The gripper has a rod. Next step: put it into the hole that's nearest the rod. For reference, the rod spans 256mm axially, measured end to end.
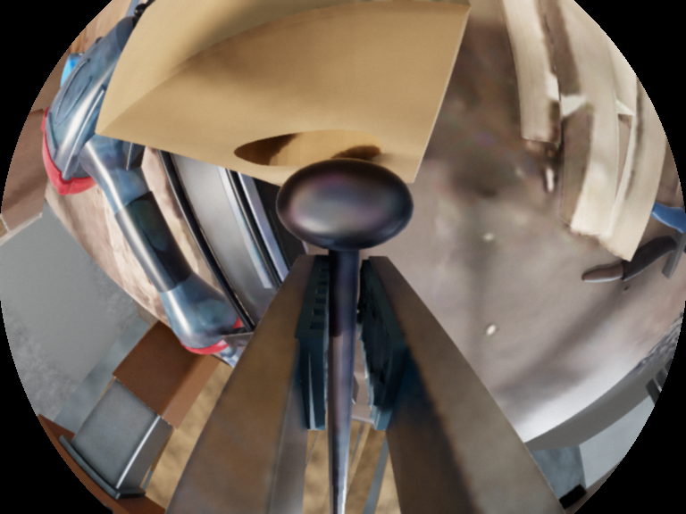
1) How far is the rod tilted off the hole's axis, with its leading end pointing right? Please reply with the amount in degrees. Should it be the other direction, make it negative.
1.0
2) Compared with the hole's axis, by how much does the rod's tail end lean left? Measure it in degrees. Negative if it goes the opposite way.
1.0
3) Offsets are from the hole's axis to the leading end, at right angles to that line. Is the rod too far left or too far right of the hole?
right
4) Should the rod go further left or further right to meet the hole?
left
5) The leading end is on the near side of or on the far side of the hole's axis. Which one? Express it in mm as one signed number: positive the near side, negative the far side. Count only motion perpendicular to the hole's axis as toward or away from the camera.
-5.4
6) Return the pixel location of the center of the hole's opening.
[306, 151]
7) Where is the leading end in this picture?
[345, 162]
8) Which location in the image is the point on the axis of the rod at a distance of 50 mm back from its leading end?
[340, 327]
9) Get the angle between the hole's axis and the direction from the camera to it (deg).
71.3°
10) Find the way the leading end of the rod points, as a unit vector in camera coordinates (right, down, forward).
[0.03, -0.99, -0.12]
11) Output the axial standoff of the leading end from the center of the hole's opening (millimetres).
1.5 mm
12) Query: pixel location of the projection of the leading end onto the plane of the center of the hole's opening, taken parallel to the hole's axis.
[345, 157]
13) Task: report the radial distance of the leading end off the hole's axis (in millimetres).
12.2 mm
